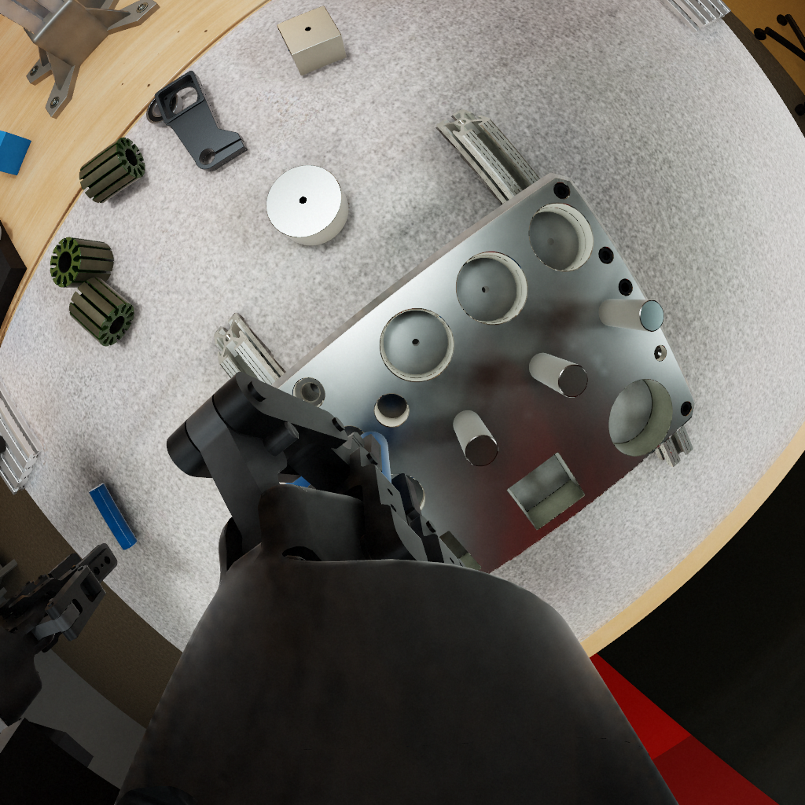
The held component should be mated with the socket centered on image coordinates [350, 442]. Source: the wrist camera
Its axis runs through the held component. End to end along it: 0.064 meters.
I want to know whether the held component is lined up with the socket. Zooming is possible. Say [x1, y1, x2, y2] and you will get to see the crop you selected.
[290, 360, 430, 500]
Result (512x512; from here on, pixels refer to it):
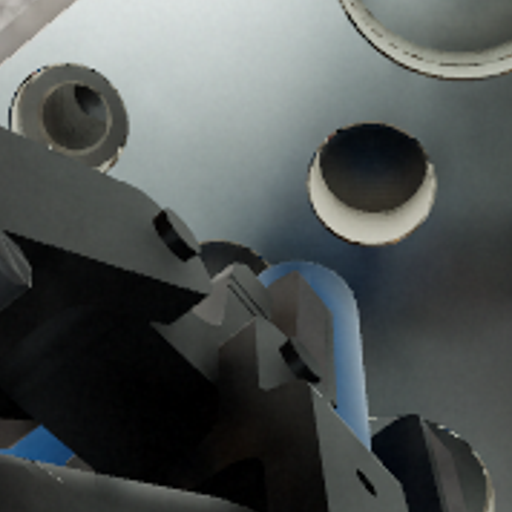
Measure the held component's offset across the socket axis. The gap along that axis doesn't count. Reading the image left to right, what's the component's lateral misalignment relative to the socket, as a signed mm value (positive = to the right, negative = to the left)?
+12.2 mm
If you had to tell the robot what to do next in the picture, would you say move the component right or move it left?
I'd say move it left.
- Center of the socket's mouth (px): (219, 299)
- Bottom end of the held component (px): (298, 315)
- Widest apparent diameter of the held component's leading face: 119 px
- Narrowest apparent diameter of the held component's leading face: 112 px
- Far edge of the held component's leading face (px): (281, 369)
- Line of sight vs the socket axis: 20°
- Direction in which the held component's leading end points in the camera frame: [-0.06, -0.22, 0.97]
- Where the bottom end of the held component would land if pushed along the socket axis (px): (299, 313)
